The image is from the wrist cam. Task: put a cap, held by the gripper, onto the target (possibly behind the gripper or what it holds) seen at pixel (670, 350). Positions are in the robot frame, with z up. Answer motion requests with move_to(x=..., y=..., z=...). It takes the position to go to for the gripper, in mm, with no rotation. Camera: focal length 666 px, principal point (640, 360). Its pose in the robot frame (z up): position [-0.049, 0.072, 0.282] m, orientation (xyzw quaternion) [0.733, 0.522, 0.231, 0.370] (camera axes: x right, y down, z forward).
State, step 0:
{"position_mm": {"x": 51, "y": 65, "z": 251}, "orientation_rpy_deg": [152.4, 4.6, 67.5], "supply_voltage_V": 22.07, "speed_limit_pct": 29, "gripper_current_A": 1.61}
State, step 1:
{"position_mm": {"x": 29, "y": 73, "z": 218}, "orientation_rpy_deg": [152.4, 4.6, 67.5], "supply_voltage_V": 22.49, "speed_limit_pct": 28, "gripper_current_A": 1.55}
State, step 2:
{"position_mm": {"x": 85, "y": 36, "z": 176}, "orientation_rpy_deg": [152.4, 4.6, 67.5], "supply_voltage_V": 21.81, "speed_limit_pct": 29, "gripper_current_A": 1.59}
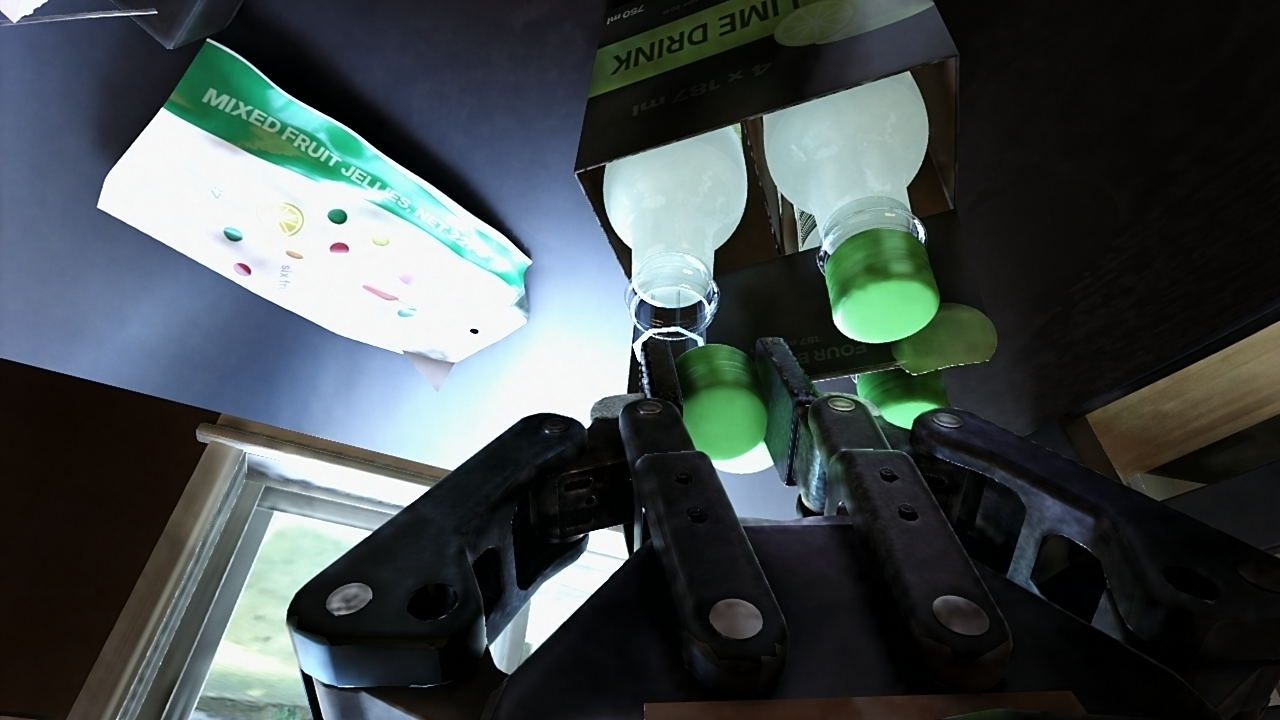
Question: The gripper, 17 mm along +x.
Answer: move_to(x=102, y=36, z=176)

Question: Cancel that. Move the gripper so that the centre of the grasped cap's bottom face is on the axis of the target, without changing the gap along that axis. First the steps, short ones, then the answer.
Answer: Now at {"x": 85, "y": 36, "z": 176}
Move by {"x": -2, "y": -11, "z": 0}
x: 85 - 2 = 83
y: 36 - 11 = 25
z: 176 + 0 = 176
Final answer: move_to(x=83, y=25, z=176)
